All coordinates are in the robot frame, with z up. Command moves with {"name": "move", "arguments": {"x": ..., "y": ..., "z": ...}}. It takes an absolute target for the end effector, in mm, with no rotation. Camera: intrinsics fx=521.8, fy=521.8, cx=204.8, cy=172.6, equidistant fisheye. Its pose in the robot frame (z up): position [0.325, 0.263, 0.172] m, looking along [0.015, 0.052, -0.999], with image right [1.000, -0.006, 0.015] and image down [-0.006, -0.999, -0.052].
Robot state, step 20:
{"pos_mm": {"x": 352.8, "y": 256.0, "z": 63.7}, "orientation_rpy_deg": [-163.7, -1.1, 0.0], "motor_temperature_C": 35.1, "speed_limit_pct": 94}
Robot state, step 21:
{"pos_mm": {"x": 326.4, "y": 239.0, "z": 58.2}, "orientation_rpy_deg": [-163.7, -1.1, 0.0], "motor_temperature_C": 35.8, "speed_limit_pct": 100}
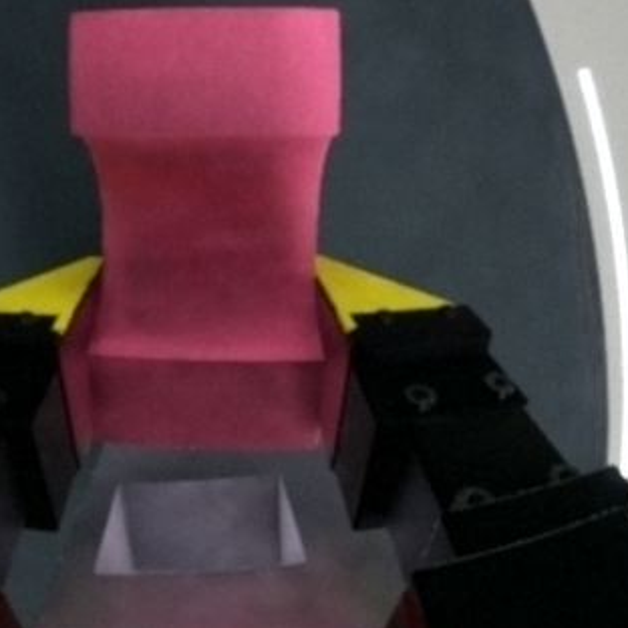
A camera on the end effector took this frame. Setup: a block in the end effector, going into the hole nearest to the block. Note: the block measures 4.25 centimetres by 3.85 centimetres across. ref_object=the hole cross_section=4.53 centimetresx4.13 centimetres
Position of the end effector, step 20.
{"x": 352.8, "y": 256.0, "z": 63.7}
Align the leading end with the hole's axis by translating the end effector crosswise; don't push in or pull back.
{"name": "move", "arguments": {"x": 321.6, "y": 238.7, "z": 55.3}}
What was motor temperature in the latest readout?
35.8 C
